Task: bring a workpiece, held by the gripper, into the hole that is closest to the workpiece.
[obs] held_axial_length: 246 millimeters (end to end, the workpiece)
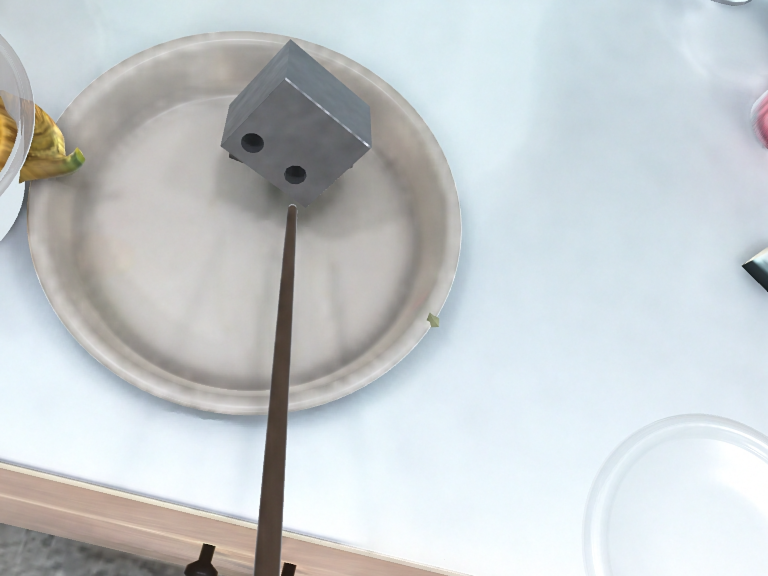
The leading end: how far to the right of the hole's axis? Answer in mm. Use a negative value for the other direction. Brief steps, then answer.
Leading end at (292, 207), hole at (295, 174)
Gap along the axis ≈ 20.7 mm
Pushed straight in, it lands at (294, 178)
Its miss has a component of 0.0 px left
Scale that way ≈ 2.35 px/mm
Offset = 0.0 / 2.35 = 0.0 mm
So: 0.0

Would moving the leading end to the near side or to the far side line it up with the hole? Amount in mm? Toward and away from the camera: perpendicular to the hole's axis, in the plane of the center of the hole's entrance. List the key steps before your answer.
Leading end at (292, 207), hole at (295, 174)
Gap along the axis ≈ 20.7 mm
Pushed straight in, it lands at (294, 178)
Its miss has a component of 3.6 px to the far side
Scale that way ≈ 1.95 px/mm
Offset = 3.6 / 1.95 = 1.8 mm
So: near side, 1.8 mm

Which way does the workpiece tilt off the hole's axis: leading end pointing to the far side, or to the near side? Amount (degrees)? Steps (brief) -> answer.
Leading end at (292, 207)
50 mm back along its center line: (286, 293)
If it were straight, that would be at (285, 288)
The difference has a component of 5.5 px to the far side
At about 2.03 px/mm, that's 5.5 / 2.03 = 2.7 mm
Its back end leans asin(2.7 / 50) = 3° that way, so its leading end points to the near side
So: near side, 3 deg

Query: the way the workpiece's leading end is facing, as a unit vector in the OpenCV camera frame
[-0.04, -0.71, 0.71]
